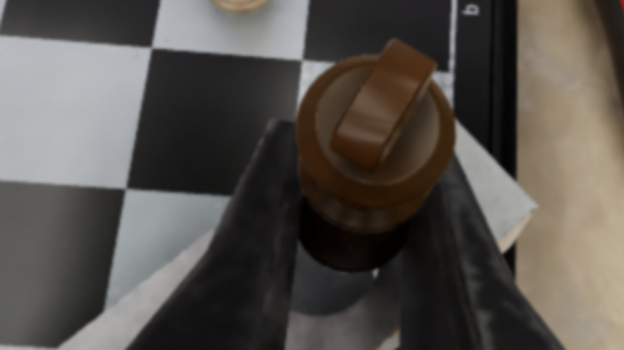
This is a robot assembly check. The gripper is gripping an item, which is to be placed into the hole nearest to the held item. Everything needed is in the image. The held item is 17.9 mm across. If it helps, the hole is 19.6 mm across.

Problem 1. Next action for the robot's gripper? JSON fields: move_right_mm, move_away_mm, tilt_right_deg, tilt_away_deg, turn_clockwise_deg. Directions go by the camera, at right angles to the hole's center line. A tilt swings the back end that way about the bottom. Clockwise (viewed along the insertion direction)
{"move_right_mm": -5.4, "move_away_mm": -2.9, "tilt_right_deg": -3, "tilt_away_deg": 5, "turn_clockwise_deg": 0}
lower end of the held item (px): [352, 218]
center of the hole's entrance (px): [319, 256]
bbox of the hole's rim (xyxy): [258, 199, 379, 316]
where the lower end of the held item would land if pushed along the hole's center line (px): [351, 237]
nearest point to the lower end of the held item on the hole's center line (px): [317, 238]
